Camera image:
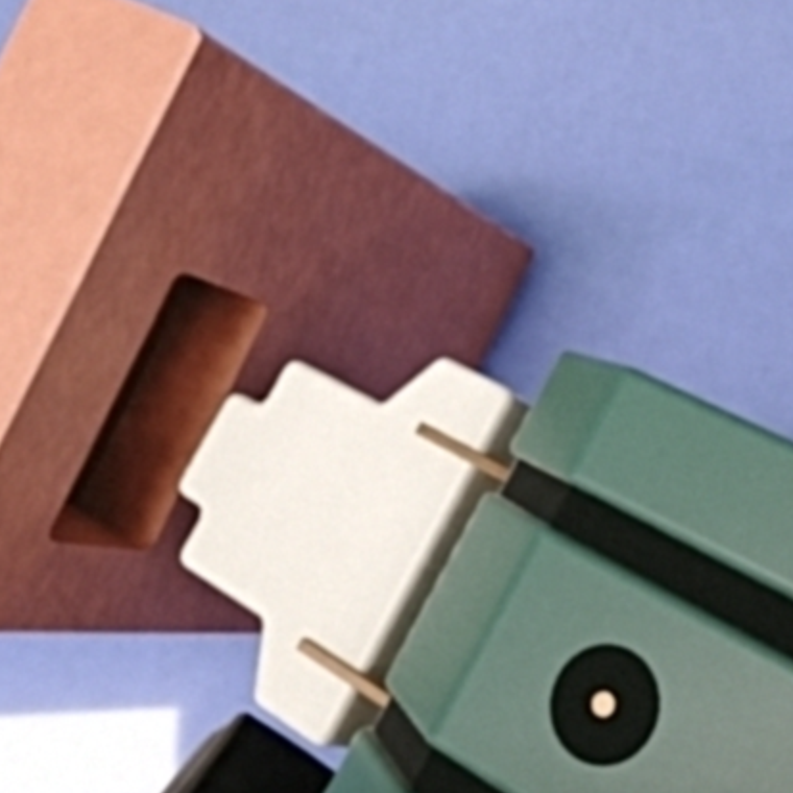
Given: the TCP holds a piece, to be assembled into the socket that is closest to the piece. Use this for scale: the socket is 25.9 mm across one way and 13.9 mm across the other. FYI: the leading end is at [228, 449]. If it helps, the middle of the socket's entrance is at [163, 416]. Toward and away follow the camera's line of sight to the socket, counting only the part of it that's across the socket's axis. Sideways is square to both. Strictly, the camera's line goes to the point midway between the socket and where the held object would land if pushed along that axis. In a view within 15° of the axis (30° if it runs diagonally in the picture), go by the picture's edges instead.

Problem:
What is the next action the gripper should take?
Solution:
Swing the piece's rear end 5 degrees further from the camera, pivoting on its leading end. Roll it 5 degrees anticlockwise, as seen from its rear end. Move the piece 3 mm nearer to the camera. Then slide it straight in.
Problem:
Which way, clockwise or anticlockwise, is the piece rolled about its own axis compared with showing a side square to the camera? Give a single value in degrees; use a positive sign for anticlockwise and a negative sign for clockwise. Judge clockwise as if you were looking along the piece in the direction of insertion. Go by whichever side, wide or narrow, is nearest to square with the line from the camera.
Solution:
6
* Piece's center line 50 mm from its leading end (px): [682, 717]
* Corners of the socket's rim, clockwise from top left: [178, 269], [270, 305], [150, 551], [44, 541]
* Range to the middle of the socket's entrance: 13.4 cm
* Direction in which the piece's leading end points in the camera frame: [-0.82, -0.36, 0.45]
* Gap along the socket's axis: 6 mm
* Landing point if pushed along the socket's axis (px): [180, 422]
